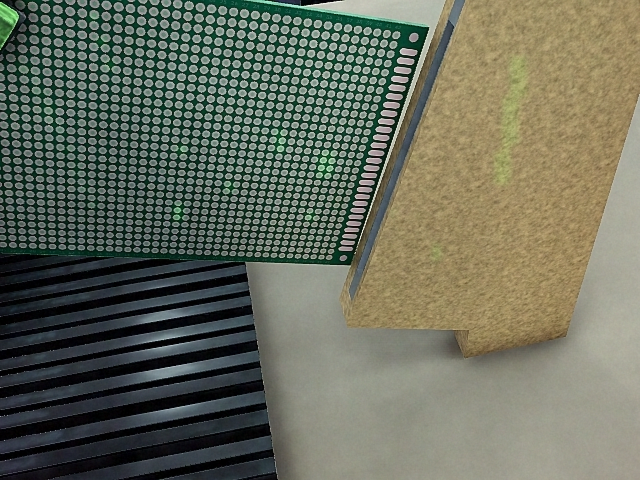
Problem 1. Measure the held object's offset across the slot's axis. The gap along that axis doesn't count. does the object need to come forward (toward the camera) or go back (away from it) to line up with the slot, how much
forward, 7 mm

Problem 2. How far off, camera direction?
7 mm too far from the camera.

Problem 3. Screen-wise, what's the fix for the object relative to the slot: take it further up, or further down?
Take it further down on the screen.
